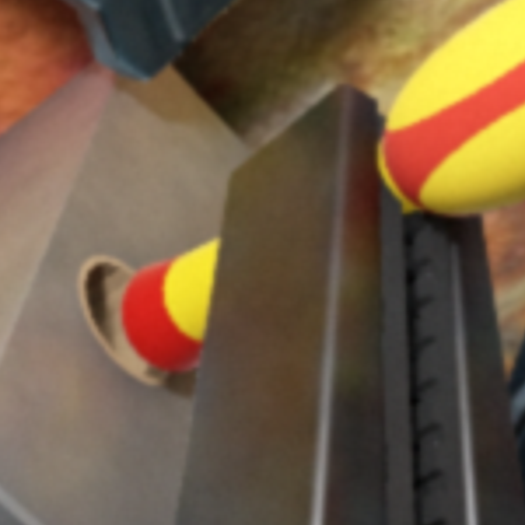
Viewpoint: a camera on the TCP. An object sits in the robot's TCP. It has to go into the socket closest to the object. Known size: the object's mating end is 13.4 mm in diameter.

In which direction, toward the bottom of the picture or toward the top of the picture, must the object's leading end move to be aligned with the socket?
Up
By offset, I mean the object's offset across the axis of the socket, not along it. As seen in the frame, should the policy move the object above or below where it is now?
Above
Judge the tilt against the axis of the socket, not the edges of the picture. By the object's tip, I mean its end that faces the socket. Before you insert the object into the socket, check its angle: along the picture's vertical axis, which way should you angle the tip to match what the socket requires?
Down
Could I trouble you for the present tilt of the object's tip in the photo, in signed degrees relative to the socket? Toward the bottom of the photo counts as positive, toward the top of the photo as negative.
-3°
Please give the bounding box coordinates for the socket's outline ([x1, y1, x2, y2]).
[84, 263, 175, 377]
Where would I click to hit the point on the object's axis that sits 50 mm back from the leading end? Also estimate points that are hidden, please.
(429, 161)
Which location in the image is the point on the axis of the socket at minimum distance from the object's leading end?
(158, 298)
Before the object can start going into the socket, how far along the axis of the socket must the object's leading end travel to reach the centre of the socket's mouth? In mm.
4.5 mm
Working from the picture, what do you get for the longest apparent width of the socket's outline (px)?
131 px
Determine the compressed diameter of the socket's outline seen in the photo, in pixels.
64 px
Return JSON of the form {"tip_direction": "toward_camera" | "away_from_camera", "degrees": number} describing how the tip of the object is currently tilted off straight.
{"tip_direction": "away_from_camera", "degrees": 26}
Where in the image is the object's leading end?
(162, 321)
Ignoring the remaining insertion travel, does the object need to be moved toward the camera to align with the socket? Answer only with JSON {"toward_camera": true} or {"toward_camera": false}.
{"toward_camera": false}
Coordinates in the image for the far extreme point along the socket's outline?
(156, 300)
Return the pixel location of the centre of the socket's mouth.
(131, 319)
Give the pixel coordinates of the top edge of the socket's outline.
(94, 264)
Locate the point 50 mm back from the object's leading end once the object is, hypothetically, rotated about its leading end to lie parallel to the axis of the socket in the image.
(486, 84)
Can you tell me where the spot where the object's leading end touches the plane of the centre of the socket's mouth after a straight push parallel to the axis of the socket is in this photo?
(134, 341)
